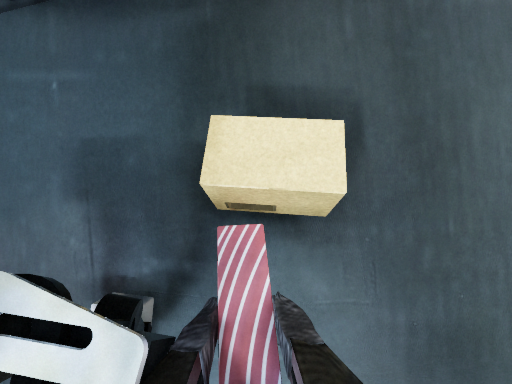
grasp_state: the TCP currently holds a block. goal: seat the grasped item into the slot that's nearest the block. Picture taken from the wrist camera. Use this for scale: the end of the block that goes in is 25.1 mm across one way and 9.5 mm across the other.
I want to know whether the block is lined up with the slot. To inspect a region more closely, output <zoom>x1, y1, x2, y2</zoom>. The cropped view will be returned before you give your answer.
<zoom>120, 134, 370, 384</zoom>
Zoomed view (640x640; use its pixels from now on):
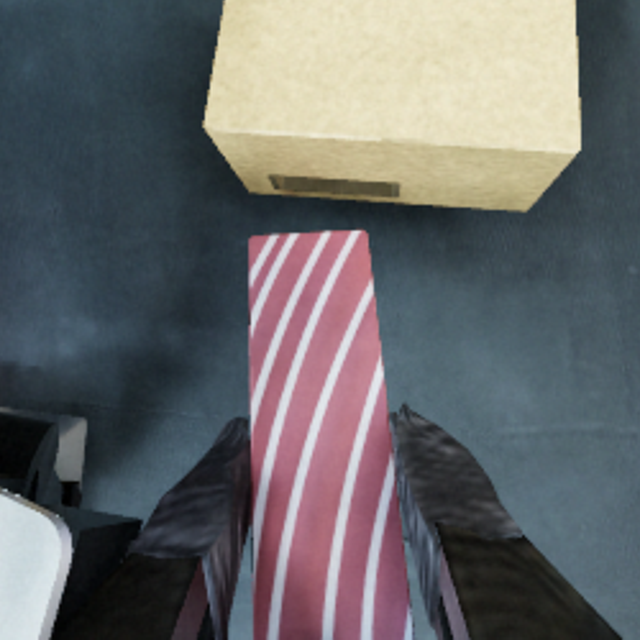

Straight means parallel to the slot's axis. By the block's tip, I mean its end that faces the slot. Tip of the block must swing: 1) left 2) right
2

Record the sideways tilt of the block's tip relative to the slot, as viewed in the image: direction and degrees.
Left, 9°

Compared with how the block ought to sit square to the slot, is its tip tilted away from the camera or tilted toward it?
Away from the camera

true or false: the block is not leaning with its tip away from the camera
false

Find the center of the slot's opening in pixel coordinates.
x=334, y=186

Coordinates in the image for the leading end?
x=308, y=240

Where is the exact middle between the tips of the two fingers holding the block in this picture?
x=321, y=427

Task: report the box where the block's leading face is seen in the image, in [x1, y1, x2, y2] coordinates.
[248, 226, 366, 254]

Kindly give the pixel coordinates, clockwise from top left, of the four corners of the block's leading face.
x=248, y=234, x=366, y=226, x=364, y=246, x=252, y=254

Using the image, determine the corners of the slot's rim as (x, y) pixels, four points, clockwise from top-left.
x=273, y=175, x=393, y=183, x=393, y=196, x=280, y=189

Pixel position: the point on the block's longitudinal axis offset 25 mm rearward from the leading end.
x=315, y=355

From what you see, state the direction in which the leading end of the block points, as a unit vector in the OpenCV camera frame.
[-0.09, -0.81, 0.57]

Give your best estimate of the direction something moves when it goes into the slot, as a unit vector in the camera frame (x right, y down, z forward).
[0.08, -0.94, 0.33]

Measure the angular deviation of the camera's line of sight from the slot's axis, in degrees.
74°

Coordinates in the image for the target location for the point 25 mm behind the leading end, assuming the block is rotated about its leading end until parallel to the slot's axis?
x=295, y=360

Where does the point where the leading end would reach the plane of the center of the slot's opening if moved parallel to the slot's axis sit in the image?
x=314, y=183
